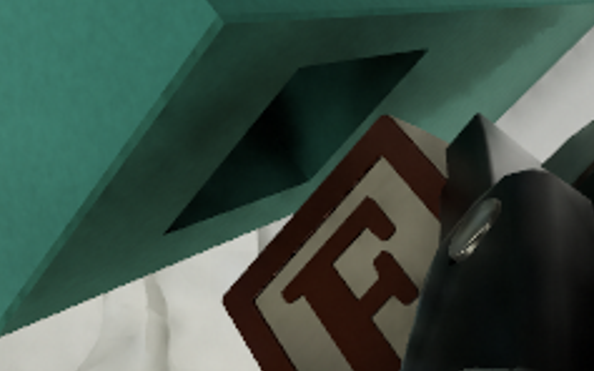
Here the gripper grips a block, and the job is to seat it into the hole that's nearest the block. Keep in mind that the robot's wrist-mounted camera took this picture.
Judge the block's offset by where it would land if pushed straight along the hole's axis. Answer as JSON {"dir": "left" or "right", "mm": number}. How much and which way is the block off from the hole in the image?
{"dir": "left", "mm": 0.6}
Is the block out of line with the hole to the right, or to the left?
left
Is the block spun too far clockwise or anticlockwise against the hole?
clockwise
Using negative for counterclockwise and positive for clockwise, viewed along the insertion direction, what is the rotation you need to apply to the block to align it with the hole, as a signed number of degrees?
-15°
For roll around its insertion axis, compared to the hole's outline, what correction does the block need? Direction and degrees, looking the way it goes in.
Counterclockwise 15°
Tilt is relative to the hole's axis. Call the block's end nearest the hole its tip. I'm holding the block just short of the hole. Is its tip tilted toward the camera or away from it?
Away from the camera.
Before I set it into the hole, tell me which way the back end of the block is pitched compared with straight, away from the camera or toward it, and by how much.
Toward the camera by 19°
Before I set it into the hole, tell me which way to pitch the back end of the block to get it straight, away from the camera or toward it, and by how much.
Away from the camera by 19°
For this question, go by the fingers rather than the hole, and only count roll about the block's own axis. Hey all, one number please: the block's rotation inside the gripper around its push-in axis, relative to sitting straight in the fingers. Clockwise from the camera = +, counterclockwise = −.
2°
